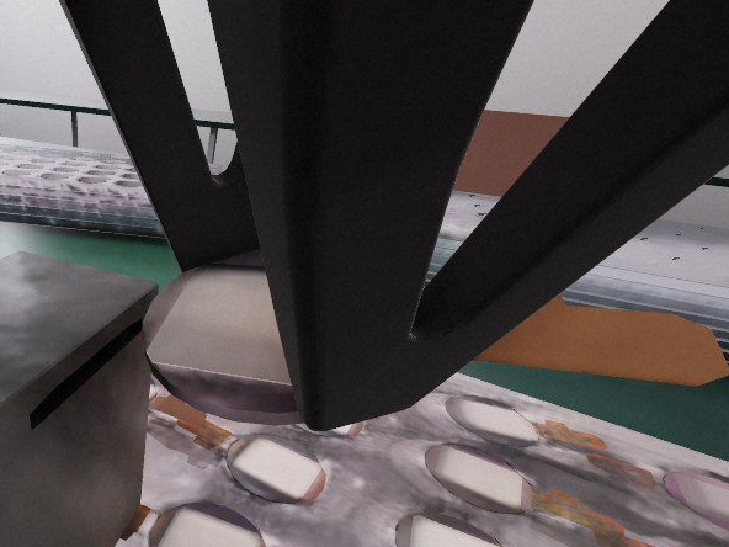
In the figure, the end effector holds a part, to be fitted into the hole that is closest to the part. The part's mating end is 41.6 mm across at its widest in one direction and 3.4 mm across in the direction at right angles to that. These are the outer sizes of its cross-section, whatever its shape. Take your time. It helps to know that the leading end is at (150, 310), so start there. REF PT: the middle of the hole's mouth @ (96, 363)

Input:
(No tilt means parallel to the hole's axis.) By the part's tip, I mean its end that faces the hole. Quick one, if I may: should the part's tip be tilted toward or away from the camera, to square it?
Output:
Toward

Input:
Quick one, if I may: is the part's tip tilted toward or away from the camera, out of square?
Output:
Away

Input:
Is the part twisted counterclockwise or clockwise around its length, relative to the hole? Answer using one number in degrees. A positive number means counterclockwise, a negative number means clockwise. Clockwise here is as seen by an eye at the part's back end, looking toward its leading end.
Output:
+14

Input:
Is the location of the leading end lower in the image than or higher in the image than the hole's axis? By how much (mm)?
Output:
Higher, 12 mm

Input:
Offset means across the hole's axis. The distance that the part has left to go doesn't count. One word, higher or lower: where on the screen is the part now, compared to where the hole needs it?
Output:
higher

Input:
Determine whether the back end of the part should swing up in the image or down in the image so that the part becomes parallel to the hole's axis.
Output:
Down

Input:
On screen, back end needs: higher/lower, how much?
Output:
Lower, 9°

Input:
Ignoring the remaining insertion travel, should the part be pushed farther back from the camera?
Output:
Yes.

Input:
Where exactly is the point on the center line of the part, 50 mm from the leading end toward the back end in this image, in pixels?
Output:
(499, 330)

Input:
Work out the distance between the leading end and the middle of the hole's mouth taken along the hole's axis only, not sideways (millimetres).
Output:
9 mm

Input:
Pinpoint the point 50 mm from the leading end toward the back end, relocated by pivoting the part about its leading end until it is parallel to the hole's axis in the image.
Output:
(467, 391)

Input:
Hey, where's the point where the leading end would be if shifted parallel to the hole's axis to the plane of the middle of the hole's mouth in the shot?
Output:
(104, 299)

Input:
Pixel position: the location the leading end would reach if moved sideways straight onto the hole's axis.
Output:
(138, 376)
